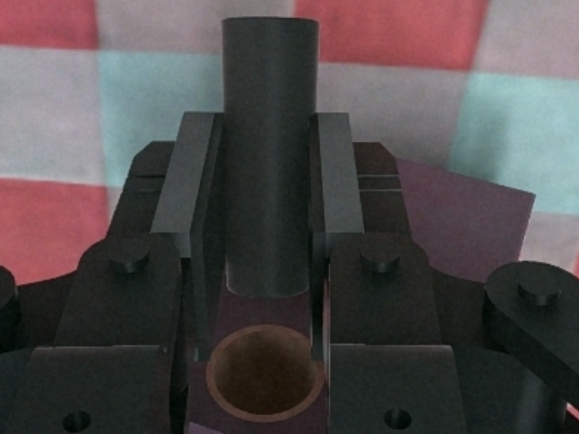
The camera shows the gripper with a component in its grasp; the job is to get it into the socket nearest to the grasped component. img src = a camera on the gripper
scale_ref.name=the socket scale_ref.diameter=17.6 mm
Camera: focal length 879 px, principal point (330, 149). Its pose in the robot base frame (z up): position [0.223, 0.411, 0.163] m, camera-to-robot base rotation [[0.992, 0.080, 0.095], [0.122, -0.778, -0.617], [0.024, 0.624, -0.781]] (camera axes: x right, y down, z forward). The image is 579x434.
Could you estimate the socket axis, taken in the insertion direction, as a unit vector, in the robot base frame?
[0.08, -1.00, 0.00]
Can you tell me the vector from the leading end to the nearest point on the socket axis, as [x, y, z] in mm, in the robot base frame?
[-0.3, 0.0, 6.1]
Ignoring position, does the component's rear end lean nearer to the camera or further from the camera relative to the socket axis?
Further
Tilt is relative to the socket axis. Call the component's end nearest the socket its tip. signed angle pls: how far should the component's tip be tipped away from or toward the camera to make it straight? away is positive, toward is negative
+34°
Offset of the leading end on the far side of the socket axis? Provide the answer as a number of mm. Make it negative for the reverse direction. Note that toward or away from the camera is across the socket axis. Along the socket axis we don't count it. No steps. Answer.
6
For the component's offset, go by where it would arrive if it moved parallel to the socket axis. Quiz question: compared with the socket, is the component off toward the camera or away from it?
Away from it
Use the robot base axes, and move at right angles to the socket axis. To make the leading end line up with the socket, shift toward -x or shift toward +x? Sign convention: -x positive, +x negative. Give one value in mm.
0
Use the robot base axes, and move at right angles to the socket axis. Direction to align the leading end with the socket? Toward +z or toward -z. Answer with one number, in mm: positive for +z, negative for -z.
6
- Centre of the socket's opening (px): (265, 370)
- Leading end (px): (268, 289)
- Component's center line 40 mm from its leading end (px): (270, 48)
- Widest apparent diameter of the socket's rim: 103 px
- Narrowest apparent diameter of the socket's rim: 84 px
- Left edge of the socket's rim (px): (214, 372)
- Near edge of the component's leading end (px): (268, 299)
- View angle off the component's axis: 76°
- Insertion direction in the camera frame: [-0.04, 0.78, 0.62]
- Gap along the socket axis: 14 mm
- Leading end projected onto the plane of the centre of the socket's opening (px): (268, 342)
